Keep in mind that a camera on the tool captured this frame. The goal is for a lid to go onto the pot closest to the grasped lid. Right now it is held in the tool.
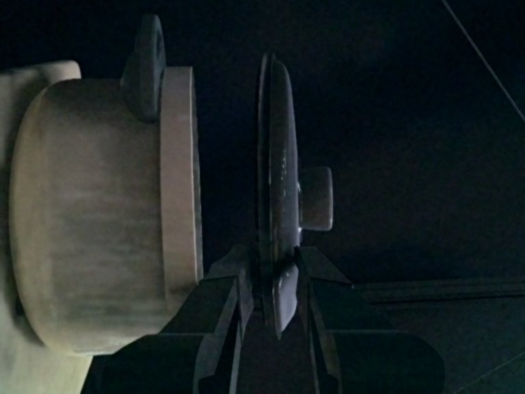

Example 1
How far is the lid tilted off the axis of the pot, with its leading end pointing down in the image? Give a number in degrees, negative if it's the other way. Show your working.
Leading end at (265, 196)
20 mm back along its center line: (311, 195)
If it were straight, that would be at (310, 194)
The difference has a component of 0.7 px down in the image
At about 2.31 px/mm, that's 0.7 / 2.31 = 0.3 mm
Its back end leans asin(0.3 / 20) = 1° that way, so its leading end points up in the image
So: -1
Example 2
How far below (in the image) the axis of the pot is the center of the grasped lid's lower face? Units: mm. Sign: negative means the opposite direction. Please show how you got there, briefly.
Leading end at (265, 196), pot at (198, 211)
Gap along the axis ≈ 28.6 mm
Pushed straight on, it lands at (198, 198)
Its miss has a component of 13.2 px up in the image
Scale that way ≈ 2.39 px/mm
Offset = 13.2 / 2.39 = 5.5 mm
So: -5.5
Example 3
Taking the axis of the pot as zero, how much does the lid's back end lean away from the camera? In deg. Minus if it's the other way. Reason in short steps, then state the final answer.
If it were straight, the lid would be seen about 96° from end-on
It's seen about 86° from end-on
Its back end leans 96 - 86 = 10° closer to the camera, so its leading end points farther from the camera
So: -10
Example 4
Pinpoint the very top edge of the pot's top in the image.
(193, 69)
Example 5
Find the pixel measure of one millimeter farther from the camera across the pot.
0.1
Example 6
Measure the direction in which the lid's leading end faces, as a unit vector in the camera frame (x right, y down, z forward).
[-1.00, 0.02, 0.07]
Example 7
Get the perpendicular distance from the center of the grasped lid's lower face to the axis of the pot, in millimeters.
11.4
